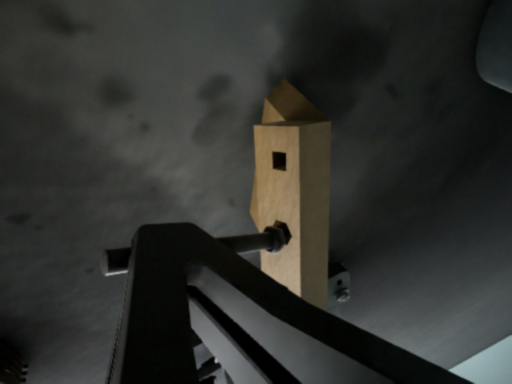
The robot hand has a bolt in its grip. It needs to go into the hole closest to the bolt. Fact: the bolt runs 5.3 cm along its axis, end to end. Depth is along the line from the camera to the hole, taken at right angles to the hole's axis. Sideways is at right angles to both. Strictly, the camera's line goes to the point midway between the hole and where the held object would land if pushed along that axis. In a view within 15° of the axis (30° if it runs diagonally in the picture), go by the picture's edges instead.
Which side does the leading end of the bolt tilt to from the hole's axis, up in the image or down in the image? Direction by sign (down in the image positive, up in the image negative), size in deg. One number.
13
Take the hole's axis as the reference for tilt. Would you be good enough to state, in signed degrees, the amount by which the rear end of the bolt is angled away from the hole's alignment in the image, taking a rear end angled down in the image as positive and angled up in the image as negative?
-13°
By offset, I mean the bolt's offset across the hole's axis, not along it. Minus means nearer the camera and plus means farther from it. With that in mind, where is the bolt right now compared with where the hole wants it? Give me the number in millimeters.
-9 mm
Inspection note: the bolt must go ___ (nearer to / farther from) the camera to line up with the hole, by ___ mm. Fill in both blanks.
Farther from, 9 mm
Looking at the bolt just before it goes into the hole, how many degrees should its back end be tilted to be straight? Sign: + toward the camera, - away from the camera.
-7°
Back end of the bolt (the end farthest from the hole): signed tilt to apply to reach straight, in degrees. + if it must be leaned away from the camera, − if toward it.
7°
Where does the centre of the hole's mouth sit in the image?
[281, 232]
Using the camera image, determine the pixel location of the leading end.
[277, 239]
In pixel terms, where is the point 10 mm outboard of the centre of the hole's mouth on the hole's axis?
[262, 241]
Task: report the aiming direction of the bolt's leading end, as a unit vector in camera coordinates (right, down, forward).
[0.74, 0.02, 0.68]
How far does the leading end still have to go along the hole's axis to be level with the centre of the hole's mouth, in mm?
12 mm
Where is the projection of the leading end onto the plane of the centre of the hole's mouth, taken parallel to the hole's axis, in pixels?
[298, 228]
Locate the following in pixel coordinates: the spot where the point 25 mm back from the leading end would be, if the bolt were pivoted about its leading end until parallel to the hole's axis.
[216, 270]
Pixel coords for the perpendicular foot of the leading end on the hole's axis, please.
[259, 243]
